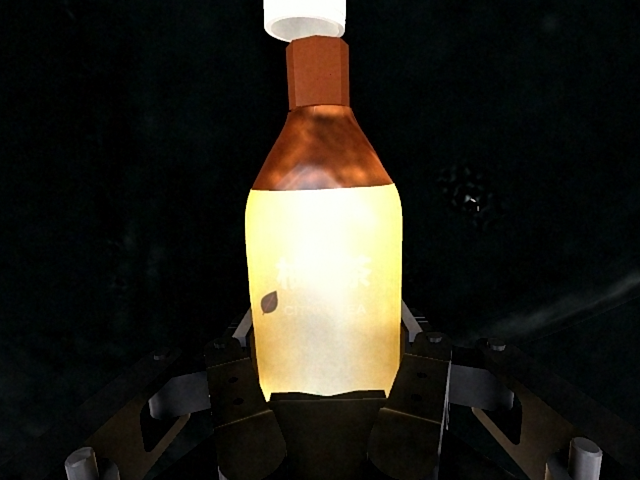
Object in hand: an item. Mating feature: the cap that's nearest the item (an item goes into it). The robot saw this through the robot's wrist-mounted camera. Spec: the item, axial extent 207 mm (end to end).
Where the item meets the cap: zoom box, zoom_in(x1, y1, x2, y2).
zoom_in(160, 0, 470, 310)
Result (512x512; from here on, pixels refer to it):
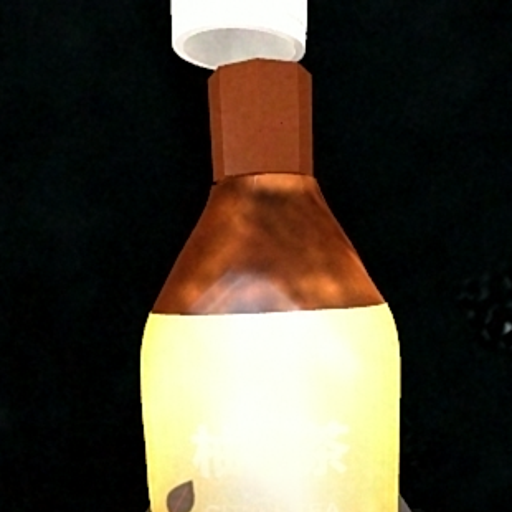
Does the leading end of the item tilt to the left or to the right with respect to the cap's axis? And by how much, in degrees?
Left, 4°
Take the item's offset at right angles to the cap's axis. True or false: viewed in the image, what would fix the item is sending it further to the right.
False
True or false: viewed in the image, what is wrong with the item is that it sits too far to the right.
True
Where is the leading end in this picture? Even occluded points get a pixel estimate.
(259, 77)
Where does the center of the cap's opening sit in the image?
(239, 51)
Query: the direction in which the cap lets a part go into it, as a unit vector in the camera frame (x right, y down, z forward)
[0.02, -0.96, -0.26]
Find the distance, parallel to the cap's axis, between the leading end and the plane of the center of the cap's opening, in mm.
4.5 mm
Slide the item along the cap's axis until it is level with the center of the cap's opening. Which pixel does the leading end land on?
(259, 54)
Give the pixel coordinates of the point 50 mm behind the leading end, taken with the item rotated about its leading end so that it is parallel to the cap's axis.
(255, 300)
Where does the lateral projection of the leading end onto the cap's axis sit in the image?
(238, 73)
